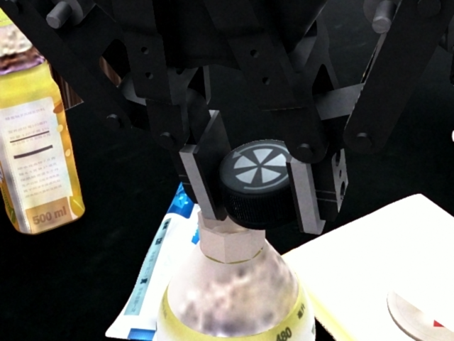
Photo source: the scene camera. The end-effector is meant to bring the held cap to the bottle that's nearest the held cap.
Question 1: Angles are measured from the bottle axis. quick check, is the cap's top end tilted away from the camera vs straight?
no
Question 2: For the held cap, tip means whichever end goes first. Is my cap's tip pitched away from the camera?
Yes.
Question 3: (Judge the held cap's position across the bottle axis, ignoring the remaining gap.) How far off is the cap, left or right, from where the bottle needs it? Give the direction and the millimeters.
14 mm right
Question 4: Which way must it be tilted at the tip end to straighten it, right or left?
left
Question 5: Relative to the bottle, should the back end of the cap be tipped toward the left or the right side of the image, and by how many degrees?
Toward the right side, 9 degrees
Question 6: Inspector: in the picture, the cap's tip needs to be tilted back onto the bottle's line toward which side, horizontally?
Left
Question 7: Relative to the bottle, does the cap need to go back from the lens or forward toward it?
Back from the lens, 3 mm.
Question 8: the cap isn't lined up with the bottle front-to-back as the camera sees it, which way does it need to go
back, away from the camera
